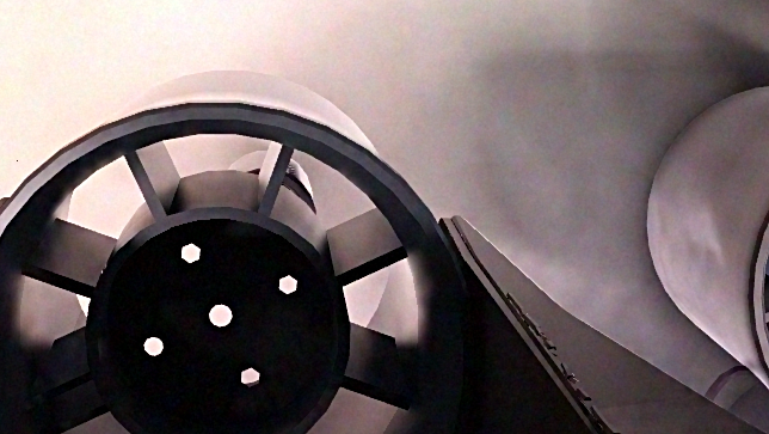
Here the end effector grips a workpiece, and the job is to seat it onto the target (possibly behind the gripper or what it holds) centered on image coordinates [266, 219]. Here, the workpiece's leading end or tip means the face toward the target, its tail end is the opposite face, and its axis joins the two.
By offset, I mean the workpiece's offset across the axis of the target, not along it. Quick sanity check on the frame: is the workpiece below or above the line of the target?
Above
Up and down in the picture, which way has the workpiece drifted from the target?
Up
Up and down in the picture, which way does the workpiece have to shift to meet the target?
Down
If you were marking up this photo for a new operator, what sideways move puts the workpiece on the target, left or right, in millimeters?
Right, 5.6 mm
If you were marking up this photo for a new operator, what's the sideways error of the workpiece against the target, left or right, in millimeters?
Left, 5.6 mm
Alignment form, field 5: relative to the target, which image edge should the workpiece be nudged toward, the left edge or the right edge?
Right edge
